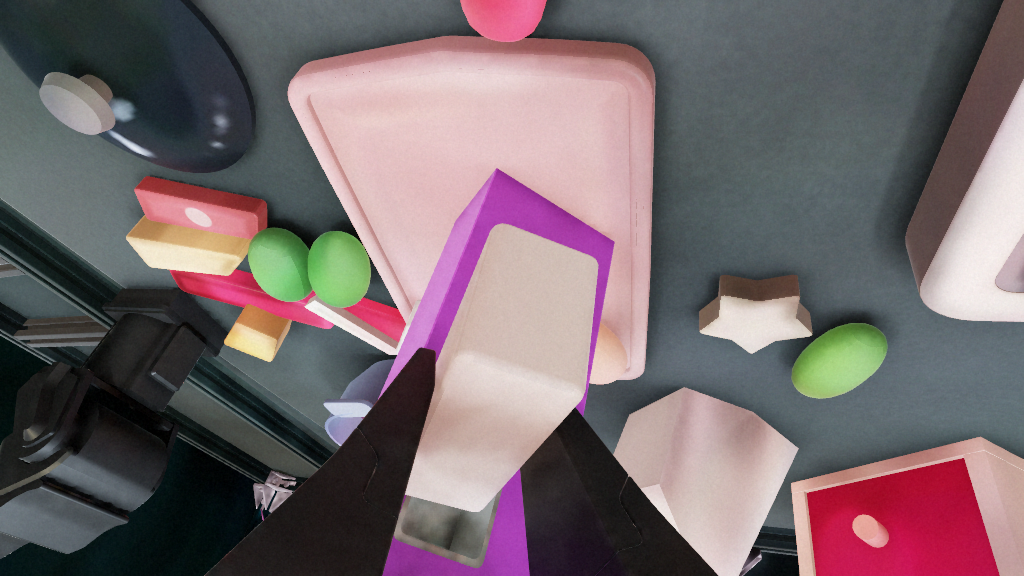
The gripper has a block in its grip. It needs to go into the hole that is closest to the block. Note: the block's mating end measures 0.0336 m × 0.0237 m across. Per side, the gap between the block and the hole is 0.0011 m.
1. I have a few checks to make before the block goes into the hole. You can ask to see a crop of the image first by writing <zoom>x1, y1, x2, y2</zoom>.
<zoom>280, 26, 830, 576</zoom>
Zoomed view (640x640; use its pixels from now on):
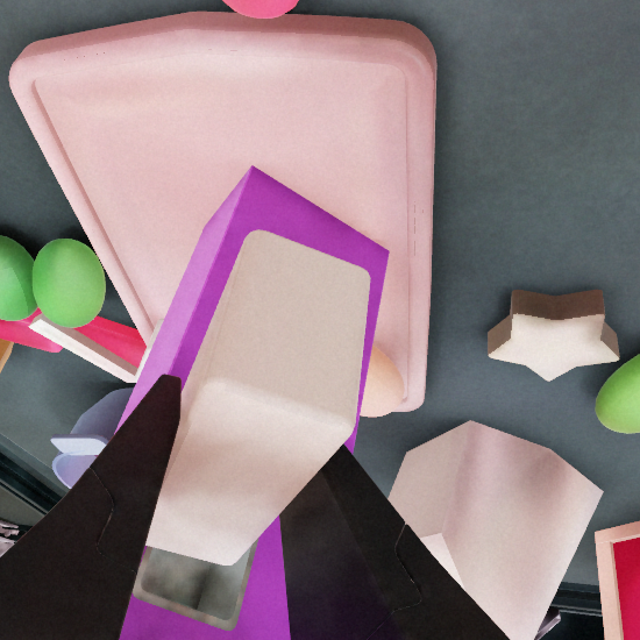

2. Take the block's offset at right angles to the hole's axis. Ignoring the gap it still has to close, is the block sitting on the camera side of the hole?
Yes

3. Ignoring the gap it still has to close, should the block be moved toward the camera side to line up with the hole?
No

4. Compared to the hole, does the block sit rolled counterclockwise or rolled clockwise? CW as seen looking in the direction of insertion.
counterclockwise

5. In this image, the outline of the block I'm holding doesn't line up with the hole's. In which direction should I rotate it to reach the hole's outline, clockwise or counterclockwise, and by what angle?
Clockwise, 3°.

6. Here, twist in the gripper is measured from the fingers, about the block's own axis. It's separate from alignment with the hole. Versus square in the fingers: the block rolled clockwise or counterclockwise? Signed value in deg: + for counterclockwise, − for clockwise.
-7

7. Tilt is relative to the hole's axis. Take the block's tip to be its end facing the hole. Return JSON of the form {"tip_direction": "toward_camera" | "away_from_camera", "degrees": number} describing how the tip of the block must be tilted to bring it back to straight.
{"tip_direction": "toward_camera", "degrees": 6}

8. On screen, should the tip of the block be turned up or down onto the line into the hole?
up

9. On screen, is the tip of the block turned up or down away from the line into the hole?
down
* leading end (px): (200, 488)
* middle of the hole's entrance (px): (207, 536)
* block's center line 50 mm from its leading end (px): (263, 386)
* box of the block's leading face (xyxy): [135, 415, 257, 571]
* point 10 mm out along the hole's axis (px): (223, 529)
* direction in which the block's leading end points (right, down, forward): [-0.31, 0.58, 0.75]
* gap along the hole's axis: 0.019 m
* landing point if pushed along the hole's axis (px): (171, 504)
